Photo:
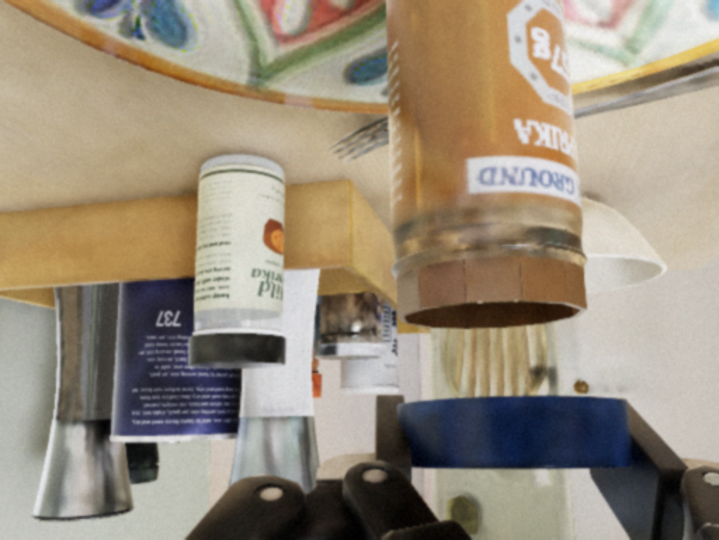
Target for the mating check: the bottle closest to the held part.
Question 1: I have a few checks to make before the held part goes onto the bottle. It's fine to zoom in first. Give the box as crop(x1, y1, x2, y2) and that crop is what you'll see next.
crop(349, 170, 719, 540)
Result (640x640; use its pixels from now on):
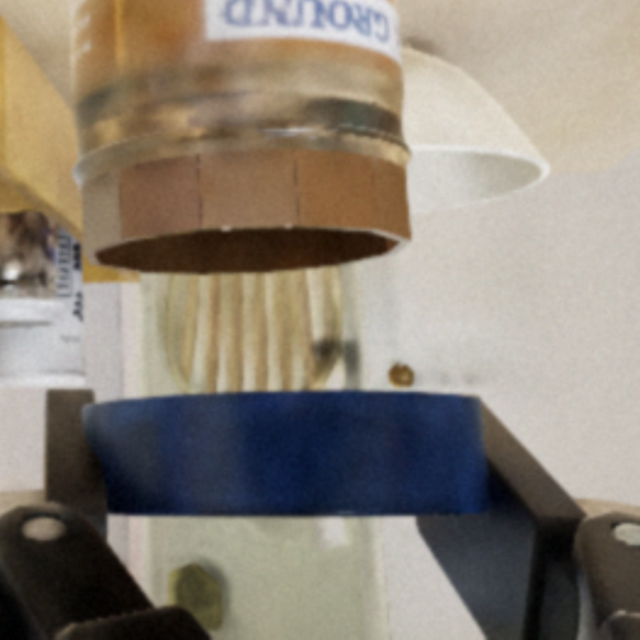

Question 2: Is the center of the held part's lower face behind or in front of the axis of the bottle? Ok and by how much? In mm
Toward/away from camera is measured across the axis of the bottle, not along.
Unclear from this view: somewhere between 10.0 mm in front and 2.0 mm behind. I'd look again from closer, or from another side.

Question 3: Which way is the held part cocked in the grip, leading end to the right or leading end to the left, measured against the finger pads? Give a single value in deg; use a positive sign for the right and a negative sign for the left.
-1

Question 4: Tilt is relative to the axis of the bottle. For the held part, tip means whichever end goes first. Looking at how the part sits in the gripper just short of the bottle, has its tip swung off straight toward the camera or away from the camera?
Its tip has swung 3° away from the camera.

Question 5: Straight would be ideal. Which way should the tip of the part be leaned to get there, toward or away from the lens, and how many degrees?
Toward the lens, 3°

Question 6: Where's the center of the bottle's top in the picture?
(242, 255)

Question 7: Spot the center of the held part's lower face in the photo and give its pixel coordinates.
(274, 405)

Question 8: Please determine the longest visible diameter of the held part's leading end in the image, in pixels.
398

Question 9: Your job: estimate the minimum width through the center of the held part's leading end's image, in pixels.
25

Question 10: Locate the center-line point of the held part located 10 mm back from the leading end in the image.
(279, 483)

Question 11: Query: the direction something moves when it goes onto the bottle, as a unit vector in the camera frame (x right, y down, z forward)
[-0.02, -0.98, 0.21]

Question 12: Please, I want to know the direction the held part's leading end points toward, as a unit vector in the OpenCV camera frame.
[-0.01, -0.96, 0.26]

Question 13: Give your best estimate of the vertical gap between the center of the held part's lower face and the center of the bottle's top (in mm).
20.5

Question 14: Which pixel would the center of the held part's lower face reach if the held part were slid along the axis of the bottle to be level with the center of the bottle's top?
(264, 250)

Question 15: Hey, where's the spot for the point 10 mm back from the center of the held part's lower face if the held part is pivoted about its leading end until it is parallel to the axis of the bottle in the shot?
(279, 483)
